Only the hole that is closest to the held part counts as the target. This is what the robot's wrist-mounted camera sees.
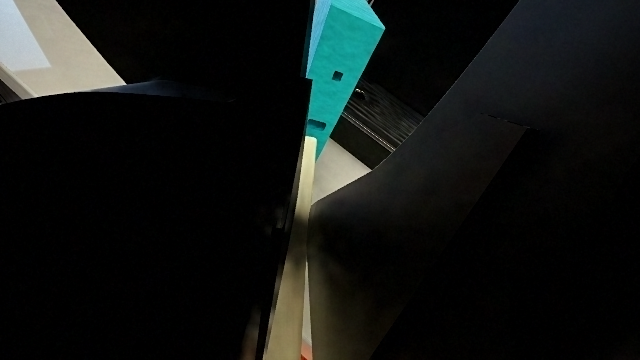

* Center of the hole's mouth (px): [316, 125]
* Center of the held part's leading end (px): [309, 137]
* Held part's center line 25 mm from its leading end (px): [306, 167]
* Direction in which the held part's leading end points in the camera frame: [0.05, -0.80, 0.60]
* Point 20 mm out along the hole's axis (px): [317, 145]
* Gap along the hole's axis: 12.9 mm
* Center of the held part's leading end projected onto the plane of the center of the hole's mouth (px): [309, 125]

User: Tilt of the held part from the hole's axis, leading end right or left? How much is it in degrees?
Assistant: Right, 6°

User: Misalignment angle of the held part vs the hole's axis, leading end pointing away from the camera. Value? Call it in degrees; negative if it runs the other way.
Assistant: -1

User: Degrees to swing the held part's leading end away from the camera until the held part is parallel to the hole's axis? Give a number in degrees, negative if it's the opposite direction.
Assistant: 1

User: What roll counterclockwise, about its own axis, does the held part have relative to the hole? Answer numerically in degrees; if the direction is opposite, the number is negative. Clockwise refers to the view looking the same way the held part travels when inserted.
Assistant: 10

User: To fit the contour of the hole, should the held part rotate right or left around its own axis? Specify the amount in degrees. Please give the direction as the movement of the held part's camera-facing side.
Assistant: Right, 10°
